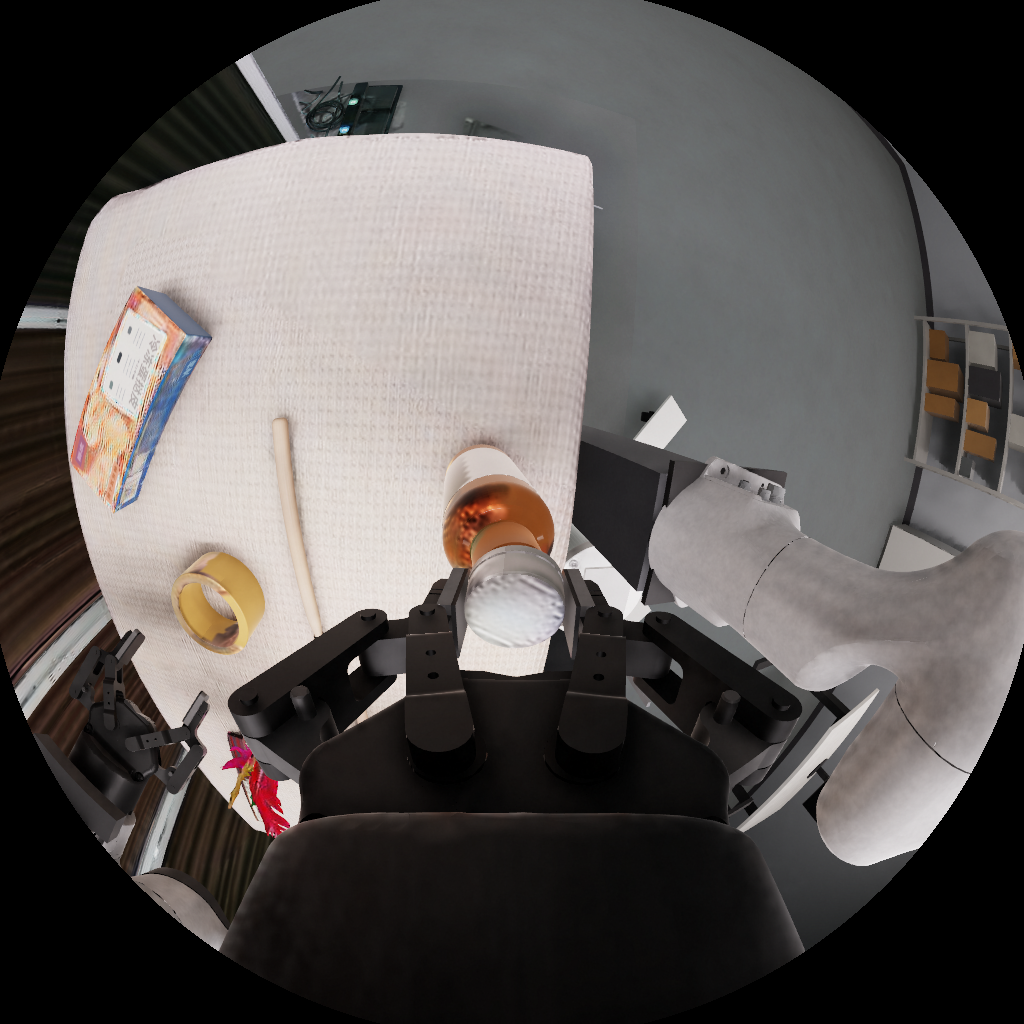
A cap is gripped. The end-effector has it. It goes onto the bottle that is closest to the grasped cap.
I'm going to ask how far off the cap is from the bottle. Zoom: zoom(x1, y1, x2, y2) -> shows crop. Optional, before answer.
zoom(420, 460, 590, 630)
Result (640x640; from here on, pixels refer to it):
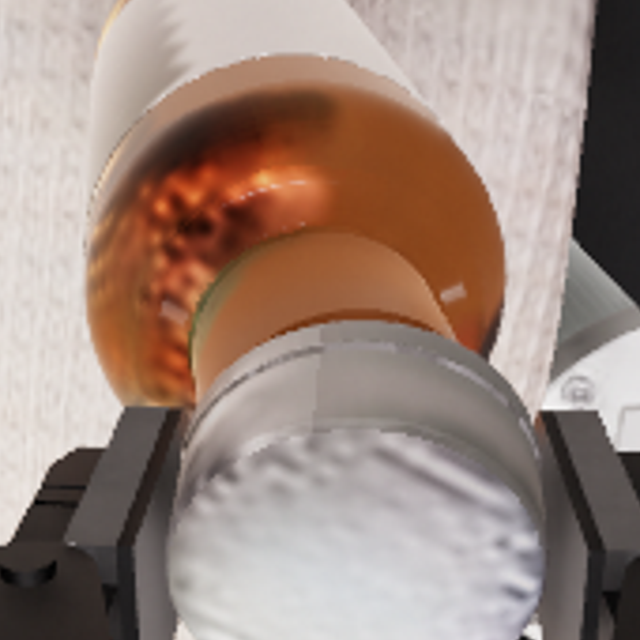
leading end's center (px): [361, 473]
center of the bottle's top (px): [348, 440]
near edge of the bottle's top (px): [299, 319]
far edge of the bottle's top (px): [391, 548]
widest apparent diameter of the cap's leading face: 358 px
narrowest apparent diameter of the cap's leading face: 285 px
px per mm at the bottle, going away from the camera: 7.2
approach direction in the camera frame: [-0.19, -0.33, 0.93]
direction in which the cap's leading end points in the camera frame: [0.01, -0.43, 0.90]
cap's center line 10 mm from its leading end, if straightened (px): [380, 519]
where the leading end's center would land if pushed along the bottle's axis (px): [347, 440]
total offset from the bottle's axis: 0 mm
